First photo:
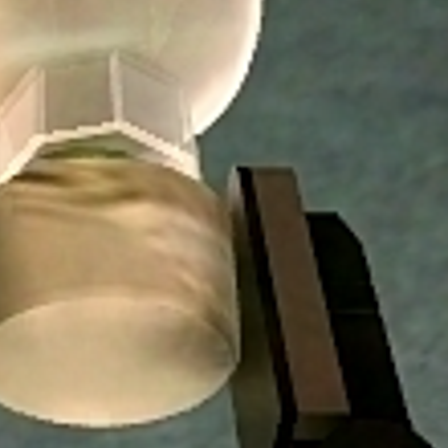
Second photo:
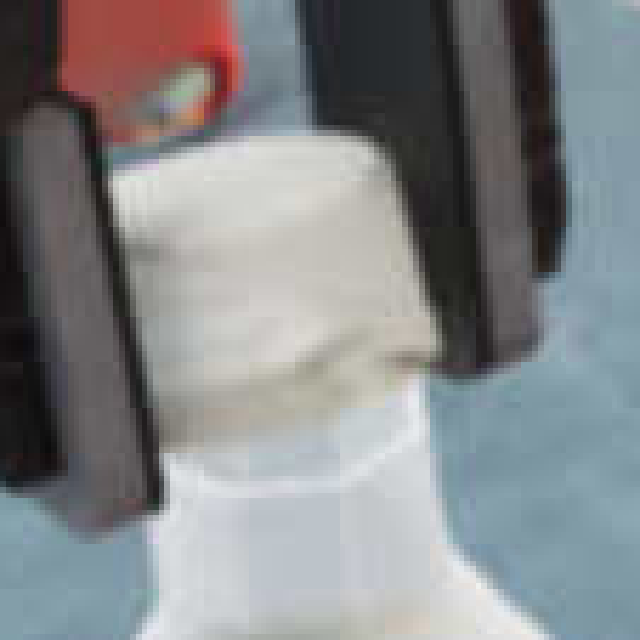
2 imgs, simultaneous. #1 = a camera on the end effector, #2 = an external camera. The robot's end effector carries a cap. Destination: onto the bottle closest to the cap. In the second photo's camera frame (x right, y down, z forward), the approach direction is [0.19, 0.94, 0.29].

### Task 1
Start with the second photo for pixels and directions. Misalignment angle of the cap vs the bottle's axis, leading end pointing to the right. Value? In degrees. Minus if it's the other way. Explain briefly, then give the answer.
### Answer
Leading end at (255, 374)
10 mm back along its center line: (228, 264)
If it were straight, that would be at (238, 270)
The difference has a component of 8.9 px to the left
At about 11.83 px/mm, that's 8.9 / 11.83 = 0.8 mm
Its rear end leans asin(0.8 / 10) = 5° that way, so its leading end points to the right
Answer: 5
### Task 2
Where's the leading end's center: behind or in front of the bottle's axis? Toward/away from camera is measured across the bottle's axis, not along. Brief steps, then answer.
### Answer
The second photo: leading end at (255, 374), bottle at (279, 416)
The first photo: leading end at (99, 238), bottle at (99, 203)
Let g be the gap along the axis, d the offset away from the second photo's camera, and s the offset to the right in the second photo
s ≈ -1.5 mm
In the second photo it looks 3.8 mm out along the axis: 0.87 g + 0.49 d = 3.8
In the first photo it looks -0.1 mm across the axis (right is positive): -0.54 d - 0.84 s = -0.1
Solving: g = 2.9 mm, d = 2.5 mm
Answer: behind
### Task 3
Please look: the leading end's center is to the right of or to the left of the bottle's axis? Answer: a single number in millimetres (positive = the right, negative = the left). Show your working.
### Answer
Leading end at (255, 374), bottle at (279, 416)
Gap along the axis ≈ 2.9 mm
Pushed straight on, it lands at (260, 404)
Its miss has a component of 17.4 px to the left
Scale that way ≈ 11.75 px/mm
Offset = 17.4 / 11.75 = 1.5 mm
Answer: -1.5
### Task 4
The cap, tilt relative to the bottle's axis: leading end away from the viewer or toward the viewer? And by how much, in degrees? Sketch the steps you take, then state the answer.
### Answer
Leading end at (255, 374)
10 mm back along its center line: (228, 264)
If it were straight, that would be at (238, 270)
The difference has a component of 8.8 px away from the viewer
At about 5.26 px/mm, that's 8.8 / 5.26 = 1.7 mm
Its rear end leans asin(1.7 / 10) = 10° that way, so its leading end points toward the viewer
Answer: toward, 10°
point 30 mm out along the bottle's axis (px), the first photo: (109, 409)
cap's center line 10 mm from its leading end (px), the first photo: (101, 311)
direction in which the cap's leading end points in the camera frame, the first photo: [-0.01, -0.77, 0.63]
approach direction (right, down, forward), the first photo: [-0.03, -0.65, 0.76]
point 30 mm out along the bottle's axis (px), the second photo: (228, 94)
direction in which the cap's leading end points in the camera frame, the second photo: [0.25, 0.96, 0.12]
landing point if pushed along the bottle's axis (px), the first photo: (99, 221)
